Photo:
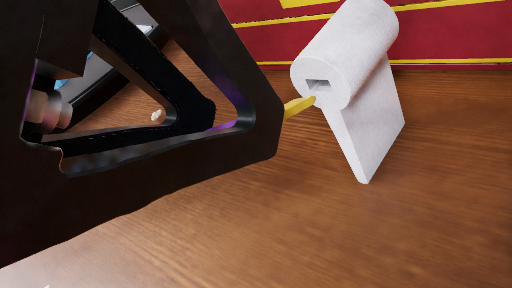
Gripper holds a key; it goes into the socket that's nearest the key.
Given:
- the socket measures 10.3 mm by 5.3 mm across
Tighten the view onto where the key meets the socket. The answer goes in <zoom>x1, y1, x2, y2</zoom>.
<zoom>270, 60, 370, 160</zoom>
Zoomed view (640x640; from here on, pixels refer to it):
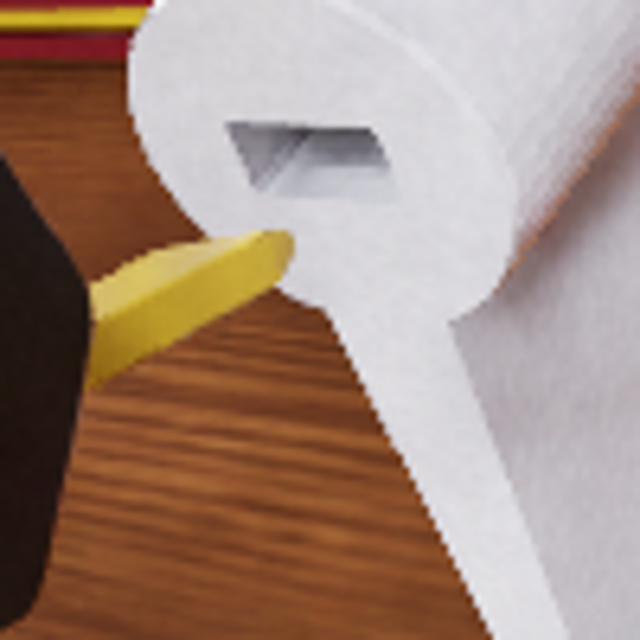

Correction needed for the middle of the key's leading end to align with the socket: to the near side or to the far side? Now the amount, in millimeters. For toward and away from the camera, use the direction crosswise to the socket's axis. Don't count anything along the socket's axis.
0 mm

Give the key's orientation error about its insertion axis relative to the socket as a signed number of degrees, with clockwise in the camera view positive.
-12°

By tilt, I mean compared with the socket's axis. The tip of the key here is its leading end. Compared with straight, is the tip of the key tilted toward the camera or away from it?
The tip is tilted 17° away from the camera.

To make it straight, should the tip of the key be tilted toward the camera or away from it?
The tip should be tilted 17° toward the camera.
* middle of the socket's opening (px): x=313, y=162
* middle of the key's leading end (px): x=250, y=248
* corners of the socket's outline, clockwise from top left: x=221, y=120, x=374, y=127, x=407, y=205, x=256, y=194
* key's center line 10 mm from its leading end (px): x=135, y=311
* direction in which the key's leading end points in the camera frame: [0.67, -0.39, 0.63]
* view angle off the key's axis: 41°
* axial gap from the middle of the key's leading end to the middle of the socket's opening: 7 mm
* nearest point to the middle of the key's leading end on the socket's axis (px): x=248, y=243
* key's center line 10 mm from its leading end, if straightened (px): x=150, y=374
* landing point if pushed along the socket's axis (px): x=314, y=167
